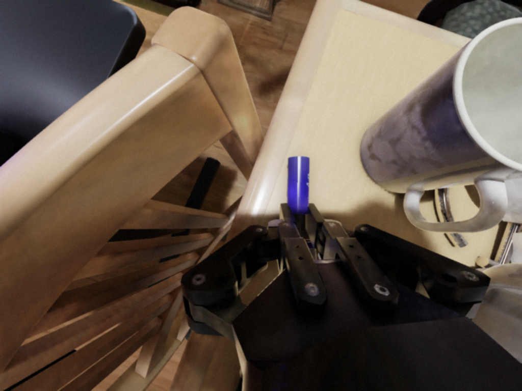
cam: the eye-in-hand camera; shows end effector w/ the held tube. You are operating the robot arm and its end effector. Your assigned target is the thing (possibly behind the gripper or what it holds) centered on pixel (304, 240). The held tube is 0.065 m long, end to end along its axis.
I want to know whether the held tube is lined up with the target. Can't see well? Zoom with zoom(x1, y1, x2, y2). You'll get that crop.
zoom(260, 170, 360, 270)
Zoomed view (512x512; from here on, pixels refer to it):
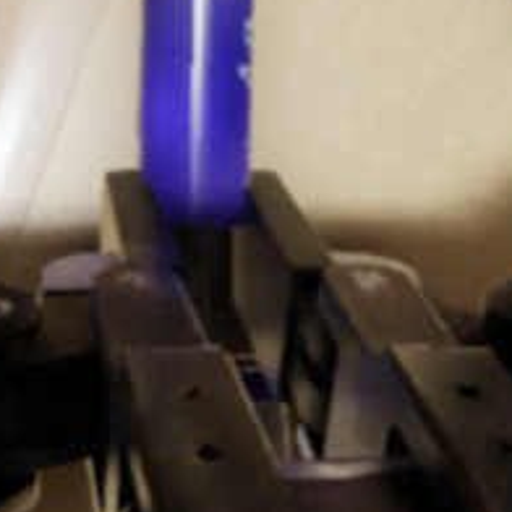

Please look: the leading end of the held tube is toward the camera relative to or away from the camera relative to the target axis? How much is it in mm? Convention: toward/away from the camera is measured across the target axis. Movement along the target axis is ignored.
Unclear from this view: somewhere between 5.0 mm toward and 7.0 mm away. A closer look or another angle would help.

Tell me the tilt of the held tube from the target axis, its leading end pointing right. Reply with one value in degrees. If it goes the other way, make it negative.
-5.1

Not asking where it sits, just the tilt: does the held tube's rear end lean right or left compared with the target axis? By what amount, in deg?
5.1° right

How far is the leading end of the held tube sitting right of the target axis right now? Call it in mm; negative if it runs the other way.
-5.6

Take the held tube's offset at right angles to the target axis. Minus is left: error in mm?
-5.6 mm

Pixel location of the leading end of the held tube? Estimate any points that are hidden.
(191,332)

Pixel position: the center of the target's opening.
(227,363)

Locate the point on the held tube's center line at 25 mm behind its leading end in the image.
(194,180)

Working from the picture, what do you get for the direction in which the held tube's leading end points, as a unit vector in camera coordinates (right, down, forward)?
[-0.02, 1.00, 0.00]

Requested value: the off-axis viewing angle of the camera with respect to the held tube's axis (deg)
79.3

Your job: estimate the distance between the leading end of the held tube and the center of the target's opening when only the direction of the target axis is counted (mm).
5.5

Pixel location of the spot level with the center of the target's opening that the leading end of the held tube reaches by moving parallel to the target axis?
(193,366)

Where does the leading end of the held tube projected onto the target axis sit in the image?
(225,330)
